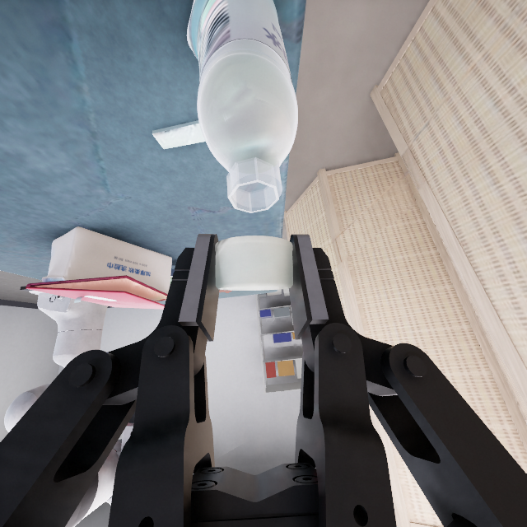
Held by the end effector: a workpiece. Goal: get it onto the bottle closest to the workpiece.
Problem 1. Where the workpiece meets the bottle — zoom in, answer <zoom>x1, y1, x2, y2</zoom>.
<zoom>160, 110, 380, 330</zoom>
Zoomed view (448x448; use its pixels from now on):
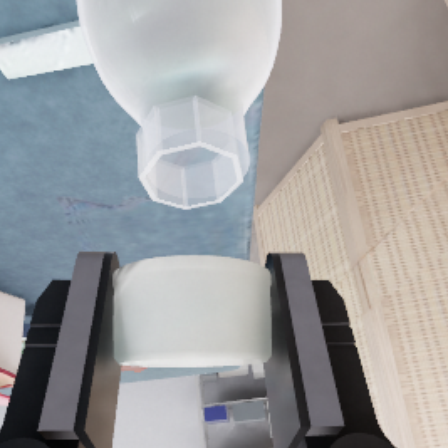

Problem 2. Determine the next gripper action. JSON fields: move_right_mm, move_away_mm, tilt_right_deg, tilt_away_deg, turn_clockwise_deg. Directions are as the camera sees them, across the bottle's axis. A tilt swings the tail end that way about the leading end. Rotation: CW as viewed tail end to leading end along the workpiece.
{"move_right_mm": 2.2, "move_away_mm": 9.3, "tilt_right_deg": 5, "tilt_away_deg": -9, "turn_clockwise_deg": 0}

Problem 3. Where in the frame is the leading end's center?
[192, 279]

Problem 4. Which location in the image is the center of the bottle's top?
[192, 179]

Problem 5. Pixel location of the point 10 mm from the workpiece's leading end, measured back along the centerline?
[193, 328]

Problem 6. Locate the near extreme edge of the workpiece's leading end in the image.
[187, 255]

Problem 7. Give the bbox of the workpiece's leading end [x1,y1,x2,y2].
[112, 255, 270, 295]

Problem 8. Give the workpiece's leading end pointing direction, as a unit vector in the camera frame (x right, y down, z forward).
[-0.02, -0.98, 0.18]

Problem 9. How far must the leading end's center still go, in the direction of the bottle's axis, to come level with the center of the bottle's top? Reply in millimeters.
31.2 mm

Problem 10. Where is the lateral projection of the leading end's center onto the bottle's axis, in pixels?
[204, 295]

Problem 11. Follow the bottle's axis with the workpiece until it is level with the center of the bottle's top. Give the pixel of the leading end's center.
[180, 154]

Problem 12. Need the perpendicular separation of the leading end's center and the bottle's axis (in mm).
9.5
